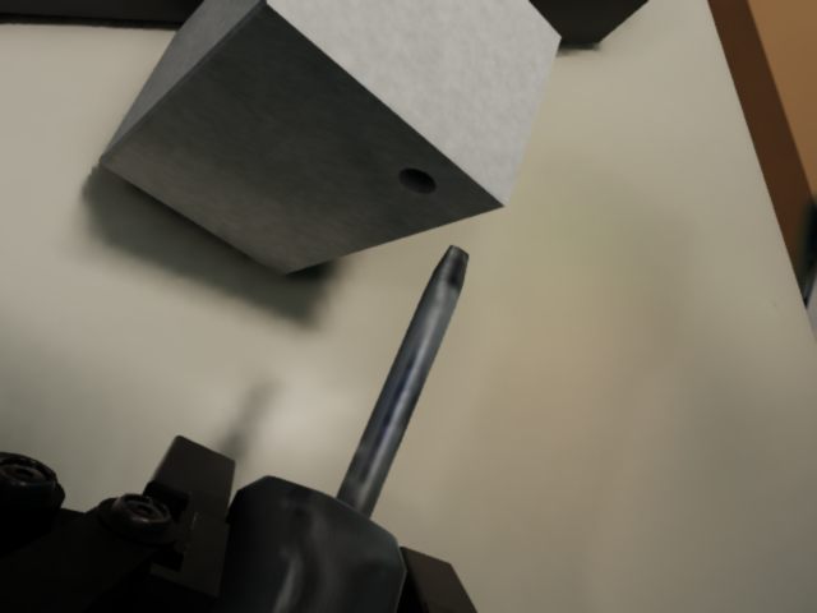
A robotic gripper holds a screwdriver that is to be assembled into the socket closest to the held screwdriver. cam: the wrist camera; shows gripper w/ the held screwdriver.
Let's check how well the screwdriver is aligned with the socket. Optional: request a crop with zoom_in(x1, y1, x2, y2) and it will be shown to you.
zoom_in(250, 110, 600, 460)
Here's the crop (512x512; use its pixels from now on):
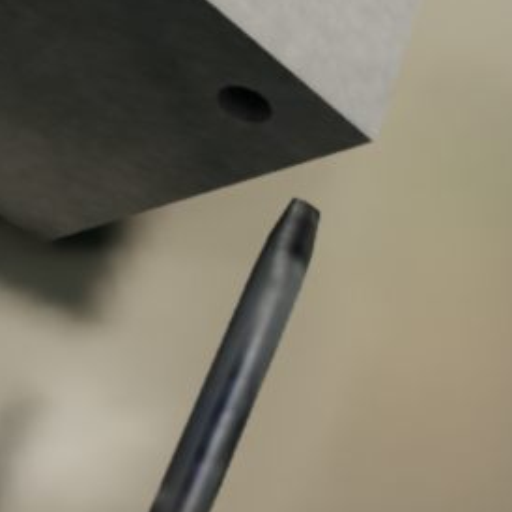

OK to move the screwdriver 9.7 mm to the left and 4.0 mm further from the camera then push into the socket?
No. Tilt the screwdriver's tail end 3.8 degrees to the right, pivoting on its leading end. Then make that move, and guide it straight in.

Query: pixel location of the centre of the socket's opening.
(244, 104)

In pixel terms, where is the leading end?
(307, 206)

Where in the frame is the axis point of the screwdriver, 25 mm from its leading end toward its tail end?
(211, 429)

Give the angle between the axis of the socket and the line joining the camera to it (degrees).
58.0 degrees

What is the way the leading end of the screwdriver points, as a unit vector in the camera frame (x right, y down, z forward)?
[0.38, -0.85, 0.38]

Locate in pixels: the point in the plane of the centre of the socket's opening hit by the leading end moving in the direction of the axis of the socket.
(337, 116)

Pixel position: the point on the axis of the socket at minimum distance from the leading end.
(211, 190)
